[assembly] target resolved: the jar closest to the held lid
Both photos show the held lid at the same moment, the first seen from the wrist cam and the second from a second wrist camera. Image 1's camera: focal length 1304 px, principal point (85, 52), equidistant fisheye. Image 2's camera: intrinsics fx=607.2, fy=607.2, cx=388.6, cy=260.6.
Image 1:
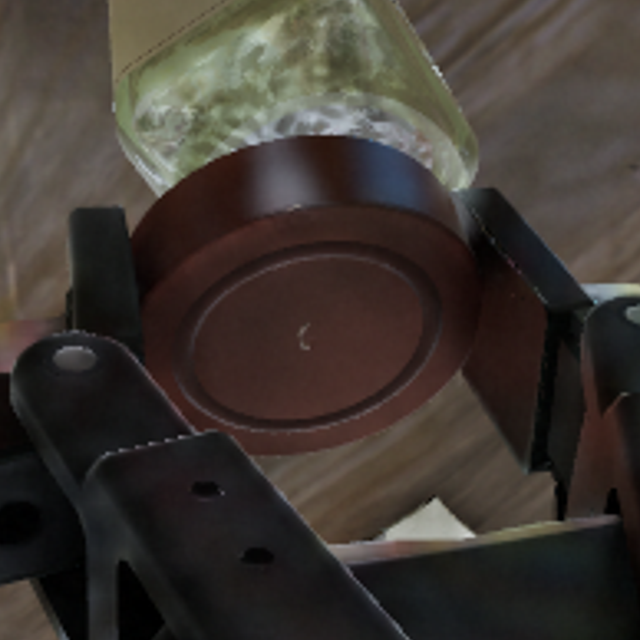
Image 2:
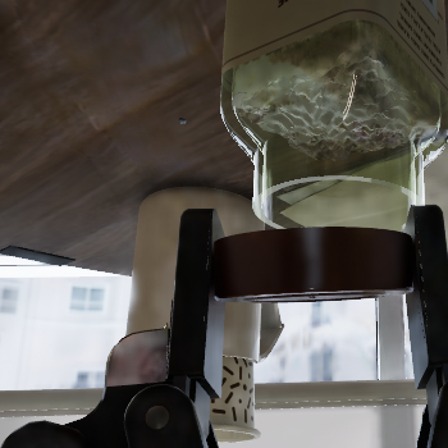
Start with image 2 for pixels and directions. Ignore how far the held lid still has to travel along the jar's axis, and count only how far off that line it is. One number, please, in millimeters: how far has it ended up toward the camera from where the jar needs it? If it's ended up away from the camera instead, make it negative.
-3.2 mm
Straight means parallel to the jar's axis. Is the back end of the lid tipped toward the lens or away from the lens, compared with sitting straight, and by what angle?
Away from the lens, 11°
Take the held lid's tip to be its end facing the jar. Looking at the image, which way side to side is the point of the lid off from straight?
Left
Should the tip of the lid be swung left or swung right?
It should be swung right.
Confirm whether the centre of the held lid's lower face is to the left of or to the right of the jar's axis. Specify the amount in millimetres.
5.7 mm left
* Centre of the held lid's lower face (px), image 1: (291, 272)
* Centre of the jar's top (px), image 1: (328, 223)
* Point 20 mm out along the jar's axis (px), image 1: (356, 311)
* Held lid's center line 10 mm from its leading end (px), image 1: (305, 329)
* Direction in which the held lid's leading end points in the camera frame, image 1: [-0.05, -0.57, 0.82]
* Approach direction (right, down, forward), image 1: [0.00, -0.40, 0.91]
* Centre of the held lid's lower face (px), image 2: (314, 242)
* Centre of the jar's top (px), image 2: (339, 211)
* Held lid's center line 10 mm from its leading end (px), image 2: (315, 286)
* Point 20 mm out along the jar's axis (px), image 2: (339, 297)
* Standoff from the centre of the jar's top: 6.3 mm
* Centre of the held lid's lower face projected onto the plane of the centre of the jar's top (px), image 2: (314, 216)
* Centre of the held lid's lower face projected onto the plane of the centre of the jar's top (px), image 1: (284, 246)
